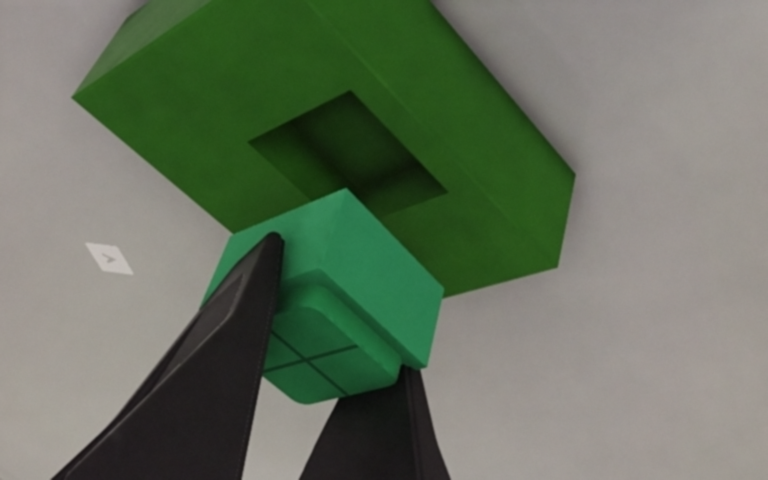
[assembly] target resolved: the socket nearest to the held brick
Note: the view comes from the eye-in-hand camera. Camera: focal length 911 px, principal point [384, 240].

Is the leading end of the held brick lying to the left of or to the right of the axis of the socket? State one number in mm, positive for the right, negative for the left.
5.5
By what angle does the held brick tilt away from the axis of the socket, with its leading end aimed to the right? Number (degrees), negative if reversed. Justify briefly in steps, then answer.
Leading end at [336, 261]
20 mm back along its center line: [310, 342]
If it were straight, that would be at [305, 343]
The difference has a component of 4.5 px to the right
At about 5.31 px/mm, that's 4.5 / 5.31 = 0.8 mm
Its rear end leans asin(0.8 / 20) = 2° that way, so its leading end points to the left
=> -2
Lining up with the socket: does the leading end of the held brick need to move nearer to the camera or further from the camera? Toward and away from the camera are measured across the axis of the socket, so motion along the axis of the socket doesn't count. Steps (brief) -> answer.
Leading end at [336, 261], socket at [346, 166]
Gap along the axis ≈ 33.6 mm
Pushed straight in, it lands at [380, 145]
Its miss has a component of 32.4 px nearer to the camera
Scale that way ≈ 2.87 px/mm
Offset = 32.4 / 2.87 = 11.3 mm
=> further
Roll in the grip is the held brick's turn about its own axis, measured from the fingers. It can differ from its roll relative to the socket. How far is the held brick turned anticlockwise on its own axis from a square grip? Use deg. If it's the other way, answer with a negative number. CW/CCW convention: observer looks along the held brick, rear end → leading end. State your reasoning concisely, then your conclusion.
Across its leading end, its midline runs from [284, 212] to [384, 307]
Square in the fingers, that would run from [276, 217] to [393, 303]
So it's rolled about 9° clockwise
=> -9
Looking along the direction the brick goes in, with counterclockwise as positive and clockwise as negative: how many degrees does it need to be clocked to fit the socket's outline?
3°
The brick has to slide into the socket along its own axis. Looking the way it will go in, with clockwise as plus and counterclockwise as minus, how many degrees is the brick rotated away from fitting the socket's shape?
+3°
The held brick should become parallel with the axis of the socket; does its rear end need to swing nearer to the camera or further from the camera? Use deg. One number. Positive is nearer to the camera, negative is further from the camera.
-3
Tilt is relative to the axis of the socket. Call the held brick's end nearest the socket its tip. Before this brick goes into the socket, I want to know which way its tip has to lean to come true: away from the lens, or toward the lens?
Toward the lens
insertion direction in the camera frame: [0.26, -0.76, 0.59]
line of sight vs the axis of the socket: 50°
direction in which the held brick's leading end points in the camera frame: [0.21, -0.74, 0.64]
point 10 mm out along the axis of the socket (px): [334, 198]
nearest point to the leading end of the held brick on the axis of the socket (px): [301, 280]
